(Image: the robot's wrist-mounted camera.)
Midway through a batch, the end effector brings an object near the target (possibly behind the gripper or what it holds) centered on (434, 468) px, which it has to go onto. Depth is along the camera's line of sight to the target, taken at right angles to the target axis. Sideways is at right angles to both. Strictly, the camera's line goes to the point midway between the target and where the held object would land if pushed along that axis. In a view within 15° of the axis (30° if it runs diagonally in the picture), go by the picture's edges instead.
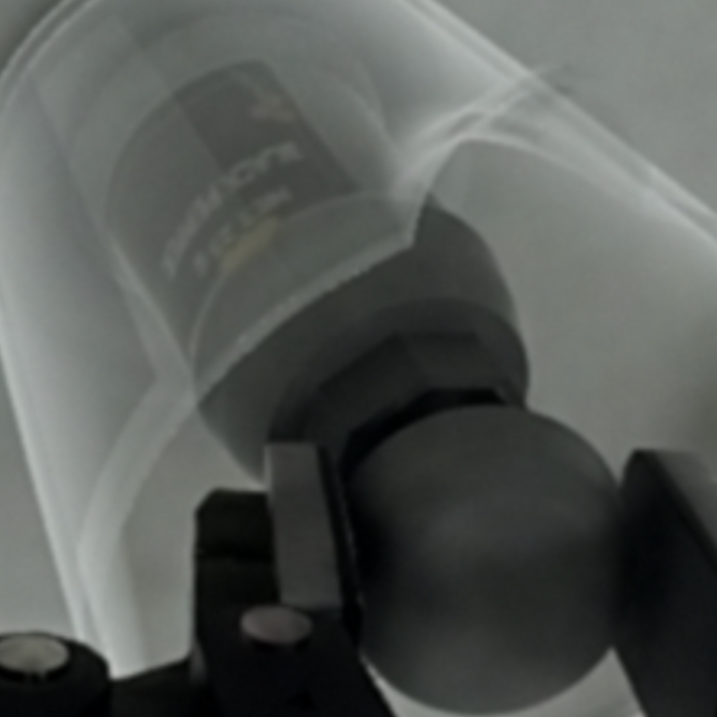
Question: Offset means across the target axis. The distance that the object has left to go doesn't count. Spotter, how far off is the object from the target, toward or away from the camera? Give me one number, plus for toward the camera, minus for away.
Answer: -2 mm
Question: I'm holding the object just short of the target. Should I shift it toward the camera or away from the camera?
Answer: I should shift it toward the camera.
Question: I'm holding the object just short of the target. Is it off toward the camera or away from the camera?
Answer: It's off away from the camera.
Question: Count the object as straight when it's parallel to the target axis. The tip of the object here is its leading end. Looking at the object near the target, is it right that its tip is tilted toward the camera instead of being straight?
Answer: No
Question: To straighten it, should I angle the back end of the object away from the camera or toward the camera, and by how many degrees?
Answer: Away from the camera, 24 degrees
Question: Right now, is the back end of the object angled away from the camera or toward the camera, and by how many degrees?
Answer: Toward the camera, 24 degrees
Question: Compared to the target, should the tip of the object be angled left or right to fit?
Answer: Left.
